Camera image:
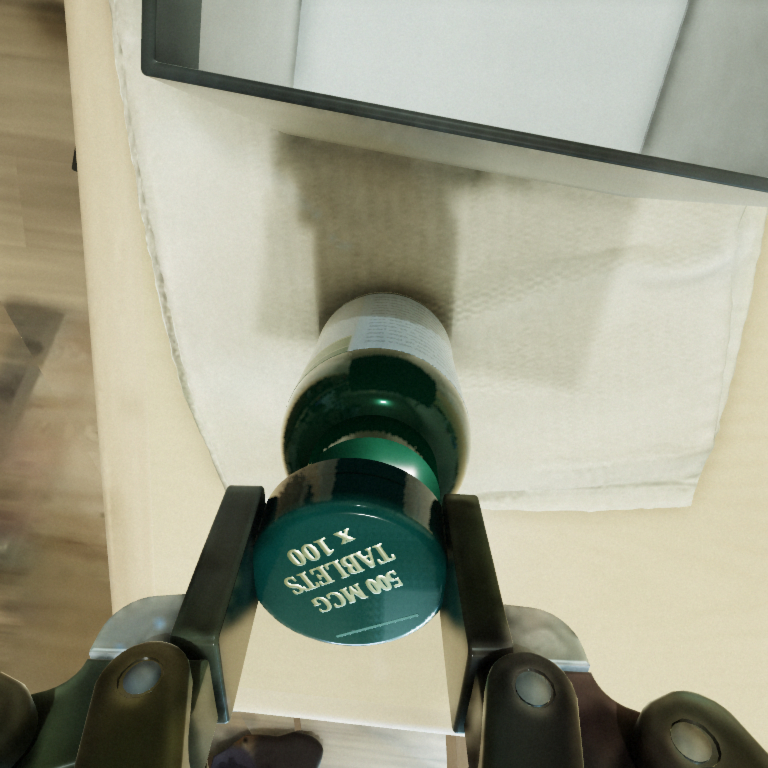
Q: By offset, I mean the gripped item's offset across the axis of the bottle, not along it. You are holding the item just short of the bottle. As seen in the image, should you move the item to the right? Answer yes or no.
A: Yes
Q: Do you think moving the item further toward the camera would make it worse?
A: No
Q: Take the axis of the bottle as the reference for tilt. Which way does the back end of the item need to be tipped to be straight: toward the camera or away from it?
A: The back end needs to be tipped toward the camera.
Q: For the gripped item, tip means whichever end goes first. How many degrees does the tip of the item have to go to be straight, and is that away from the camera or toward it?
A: 7°, away from the camera
